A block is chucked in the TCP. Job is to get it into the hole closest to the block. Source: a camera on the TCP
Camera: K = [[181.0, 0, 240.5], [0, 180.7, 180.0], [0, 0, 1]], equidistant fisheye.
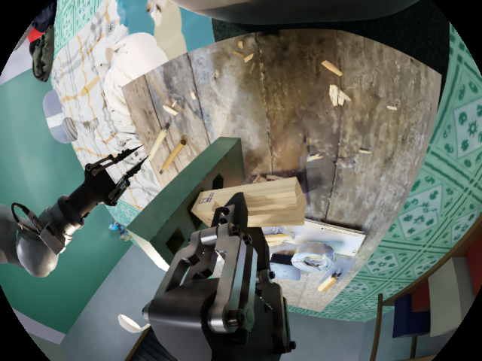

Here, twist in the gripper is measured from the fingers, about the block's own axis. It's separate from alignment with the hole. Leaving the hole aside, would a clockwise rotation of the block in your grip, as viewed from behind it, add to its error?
No

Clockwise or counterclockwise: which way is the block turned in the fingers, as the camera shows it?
counterclockwise

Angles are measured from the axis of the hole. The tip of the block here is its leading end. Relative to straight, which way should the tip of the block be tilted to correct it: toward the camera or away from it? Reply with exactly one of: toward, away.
toward

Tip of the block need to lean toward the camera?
Yes

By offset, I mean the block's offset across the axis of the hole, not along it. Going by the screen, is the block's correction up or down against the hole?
The correction is down on the screen.

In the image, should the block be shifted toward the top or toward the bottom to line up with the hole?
Toward the bottom

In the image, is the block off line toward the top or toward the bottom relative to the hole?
Toward the top

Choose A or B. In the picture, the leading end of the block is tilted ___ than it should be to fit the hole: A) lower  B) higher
A

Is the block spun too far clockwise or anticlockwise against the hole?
anticlockwise

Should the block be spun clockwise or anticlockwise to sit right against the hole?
clockwise
